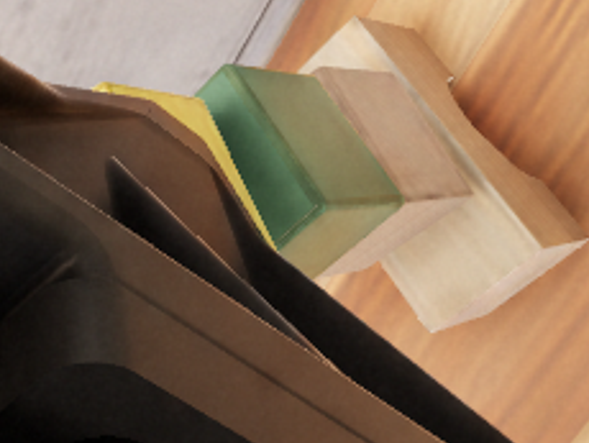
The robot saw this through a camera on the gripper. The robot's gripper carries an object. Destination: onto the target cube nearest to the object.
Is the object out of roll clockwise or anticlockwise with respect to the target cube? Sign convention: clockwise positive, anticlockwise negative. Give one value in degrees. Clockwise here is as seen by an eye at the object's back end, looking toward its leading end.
9

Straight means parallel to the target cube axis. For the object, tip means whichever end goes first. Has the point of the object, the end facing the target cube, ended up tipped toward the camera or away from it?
Away from it

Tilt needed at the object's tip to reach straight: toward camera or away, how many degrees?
Toward, 12°

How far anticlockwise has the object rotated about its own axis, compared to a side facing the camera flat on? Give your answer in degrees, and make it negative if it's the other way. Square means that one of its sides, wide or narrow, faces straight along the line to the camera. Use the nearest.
22

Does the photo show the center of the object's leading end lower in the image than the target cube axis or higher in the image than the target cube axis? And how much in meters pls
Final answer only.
lower, 0.0053 m

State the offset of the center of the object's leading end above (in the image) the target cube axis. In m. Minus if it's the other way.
-0.0053

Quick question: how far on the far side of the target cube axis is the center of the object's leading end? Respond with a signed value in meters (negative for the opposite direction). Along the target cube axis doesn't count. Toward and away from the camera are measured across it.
0.0022

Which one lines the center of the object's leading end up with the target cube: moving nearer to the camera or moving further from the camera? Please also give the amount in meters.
nearer, 0.0022 m

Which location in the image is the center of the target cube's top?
x=215, y=184

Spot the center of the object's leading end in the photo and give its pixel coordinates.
x=168, y=222

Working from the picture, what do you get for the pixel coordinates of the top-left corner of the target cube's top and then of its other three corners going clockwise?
x=224, y=58, x=326, y=208, x=205, y=313, x=120, y=165

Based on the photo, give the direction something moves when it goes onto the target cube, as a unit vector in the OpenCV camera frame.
[0.65, 0.09, 0.76]

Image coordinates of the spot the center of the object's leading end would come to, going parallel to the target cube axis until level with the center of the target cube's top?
x=206, y=218
